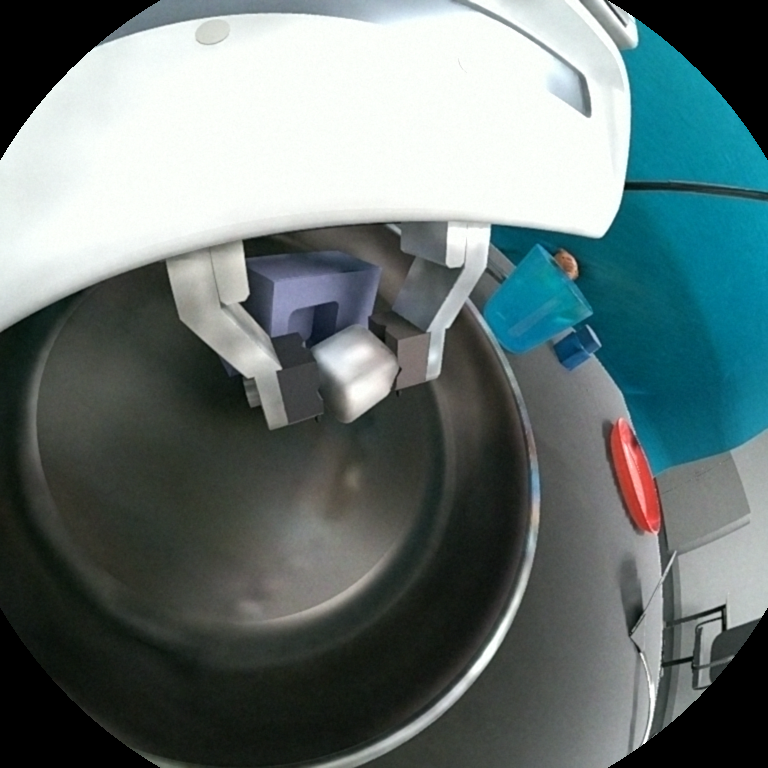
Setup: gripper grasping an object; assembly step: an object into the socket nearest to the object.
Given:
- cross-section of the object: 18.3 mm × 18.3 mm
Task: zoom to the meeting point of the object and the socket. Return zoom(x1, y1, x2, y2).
zoom(270, 280, 410, 420)
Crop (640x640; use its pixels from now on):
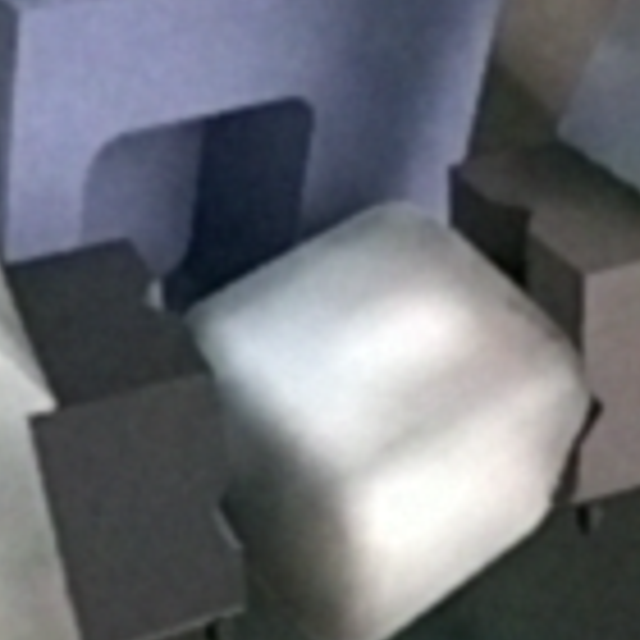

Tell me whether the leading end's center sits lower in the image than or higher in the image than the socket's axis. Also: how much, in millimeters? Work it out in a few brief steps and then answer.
Leading end at (275, 329), socket at (194, 246)
Gap along the axis ≈ 9.0 mm
Pushed straight in, it lands at (183, 267)
Its miss has a component of 23.8 px down in the image
Scale that way ≈ 15.39 px/mm
Offset = 23.8 / 15.39 = 1.5 mm
Final answer: lower, 1.5 mm

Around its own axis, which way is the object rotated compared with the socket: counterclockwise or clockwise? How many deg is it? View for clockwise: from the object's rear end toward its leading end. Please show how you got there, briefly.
Across its leading end, its midline runs from (158, 399) to (383, 266)
Matched to the socket, that would run from (163, 370) to (375, 294)
So it's rolled about 17° counterclockwise
Final answer: counterclockwise, 17°

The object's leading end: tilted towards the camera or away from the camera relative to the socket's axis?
towards

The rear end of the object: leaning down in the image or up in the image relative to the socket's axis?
down

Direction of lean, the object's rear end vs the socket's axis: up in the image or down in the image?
down

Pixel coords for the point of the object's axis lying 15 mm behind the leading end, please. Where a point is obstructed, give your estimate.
(437, 494)

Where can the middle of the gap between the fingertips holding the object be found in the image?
(363, 510)

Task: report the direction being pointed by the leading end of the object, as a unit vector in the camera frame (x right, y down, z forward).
[-0.68, -0.67, 0.29]

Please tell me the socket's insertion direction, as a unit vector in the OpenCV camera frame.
[-0.76, -0.50, 0.41]
